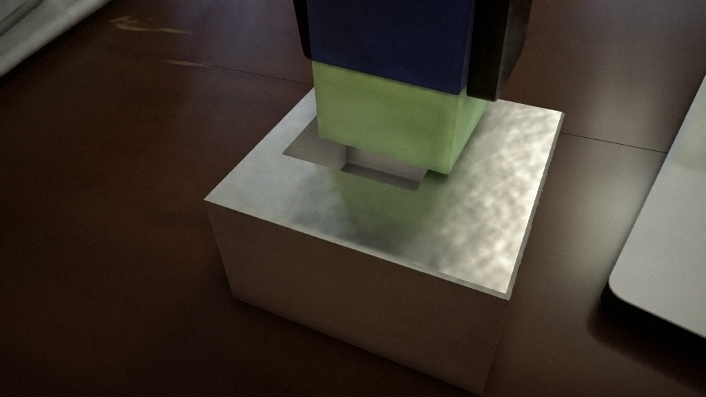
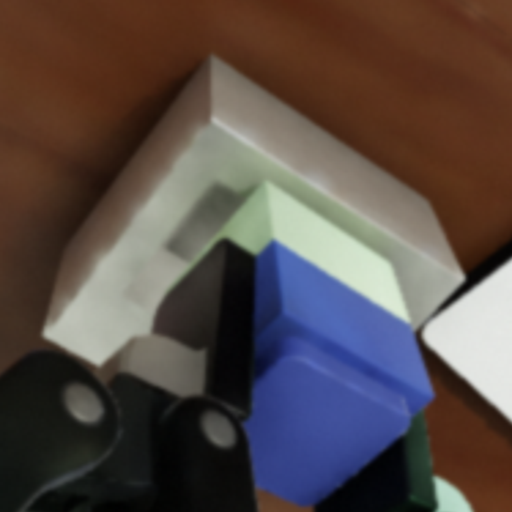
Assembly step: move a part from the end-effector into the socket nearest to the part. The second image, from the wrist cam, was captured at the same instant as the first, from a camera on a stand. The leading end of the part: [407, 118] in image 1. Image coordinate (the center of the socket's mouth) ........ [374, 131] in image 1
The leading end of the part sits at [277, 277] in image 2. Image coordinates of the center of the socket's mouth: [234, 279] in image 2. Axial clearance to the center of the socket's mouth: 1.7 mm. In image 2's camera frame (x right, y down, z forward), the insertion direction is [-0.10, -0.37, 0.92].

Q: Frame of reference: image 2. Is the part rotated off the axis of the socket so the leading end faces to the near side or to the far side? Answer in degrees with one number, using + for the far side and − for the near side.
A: -1
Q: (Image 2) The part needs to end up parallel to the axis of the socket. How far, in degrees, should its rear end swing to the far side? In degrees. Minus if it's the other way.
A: -1
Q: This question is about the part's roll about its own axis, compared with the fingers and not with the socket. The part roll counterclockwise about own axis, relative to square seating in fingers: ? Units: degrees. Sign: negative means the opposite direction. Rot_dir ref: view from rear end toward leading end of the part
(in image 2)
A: 0
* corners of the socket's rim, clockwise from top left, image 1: [343, 85], [460, 111], [415, 191], [281, 154]
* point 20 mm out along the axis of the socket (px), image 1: [374, 54]
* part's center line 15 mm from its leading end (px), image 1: [410, 61]
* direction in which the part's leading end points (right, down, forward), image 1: [0.03, 0.72, 0.69]
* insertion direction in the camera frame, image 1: [0.03, 0.74, 0.68]
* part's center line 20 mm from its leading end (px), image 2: [286, 342]
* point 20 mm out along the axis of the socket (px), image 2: [238, 342]
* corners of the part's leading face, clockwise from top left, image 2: [265, 178], [390, 262], [288, 362], [164, 290]
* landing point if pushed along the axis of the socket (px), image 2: [277, 272]
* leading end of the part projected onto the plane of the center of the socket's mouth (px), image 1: [407, 123]
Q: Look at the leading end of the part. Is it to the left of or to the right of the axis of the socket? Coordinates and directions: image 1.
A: right
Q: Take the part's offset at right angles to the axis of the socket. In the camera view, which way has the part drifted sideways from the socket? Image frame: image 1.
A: To the right
